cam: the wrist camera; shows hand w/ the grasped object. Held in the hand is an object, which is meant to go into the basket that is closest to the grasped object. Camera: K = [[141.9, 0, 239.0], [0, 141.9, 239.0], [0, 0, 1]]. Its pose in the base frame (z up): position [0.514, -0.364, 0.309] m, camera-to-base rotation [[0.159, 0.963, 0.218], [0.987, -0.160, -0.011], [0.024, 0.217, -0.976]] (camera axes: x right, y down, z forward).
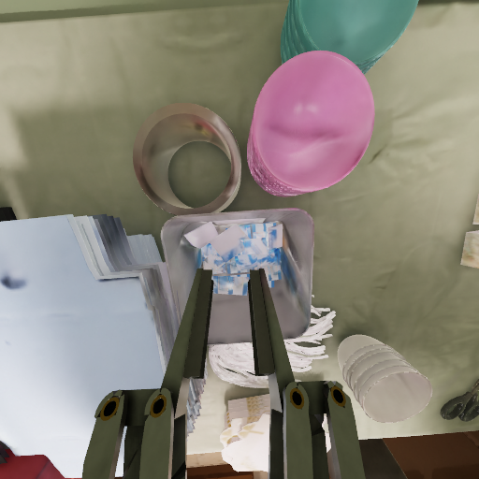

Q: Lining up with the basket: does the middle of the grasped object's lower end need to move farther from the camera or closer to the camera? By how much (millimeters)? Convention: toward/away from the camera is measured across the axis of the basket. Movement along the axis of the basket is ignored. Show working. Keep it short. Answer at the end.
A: Leading end at (230, 284), basket at (241, 284)
Gap along the axis ≈ 4.2 mm
Pushed straight in, it lands at (231, 281)
Its miss has a component of 2.9 px closer to the camera
Scale that way ≈ 0.97 px/mm
Offset = 2.9 / 0.97 = 3.0 mm
=> farther, 3.0 mm

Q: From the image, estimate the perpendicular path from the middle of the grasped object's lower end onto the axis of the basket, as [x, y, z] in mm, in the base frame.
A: [4.6, 9.6, 0.0]

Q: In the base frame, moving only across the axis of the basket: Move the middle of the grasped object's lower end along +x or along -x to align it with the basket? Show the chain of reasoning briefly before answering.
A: Move right ≈ 10.2 mm, along [0.16, 0.99, 0.00]
Move farther from the camera ≈ 3.0 mm, along [0.99, -0.16, 0.00]
x: 10.2 × 0.16 + 3.0 × 0.99 = 4.6 mm
=> +x

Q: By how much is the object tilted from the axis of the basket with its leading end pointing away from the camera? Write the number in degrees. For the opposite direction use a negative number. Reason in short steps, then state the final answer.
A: Leading end at (230, 284)
10 mm back along its center line: (230, 293)
If it were straight, that would be at (230, 290)
The difference has a component of 2.9 px farther from the camera
At about 1.07 px/mm, that's 2.9 / 1.07 = 2.7 mm
Its tail end leans asin(2.7 / 10) = 16° that way, so its leading end points closer to the camera
=> -16

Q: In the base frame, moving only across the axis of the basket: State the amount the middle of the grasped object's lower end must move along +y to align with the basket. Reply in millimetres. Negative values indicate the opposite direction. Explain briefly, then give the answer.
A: Move right ≈ 10.2 mm, along [0.16, 0.99, 0.00]
Move farther from the camera ≈ 3.0 mm, along [0.99, -0.16, 0.00]
y: 10.2 × 0.99 + 3.0 × -0.16 = 9.6 mm
=> +9.6

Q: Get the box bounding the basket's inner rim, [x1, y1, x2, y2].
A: [159, 208, 313, 346]

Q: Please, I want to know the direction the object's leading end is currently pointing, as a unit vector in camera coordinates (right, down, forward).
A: [0.01, -0.47, 0.88]

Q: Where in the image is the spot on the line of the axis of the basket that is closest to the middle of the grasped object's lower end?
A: (242, 286)
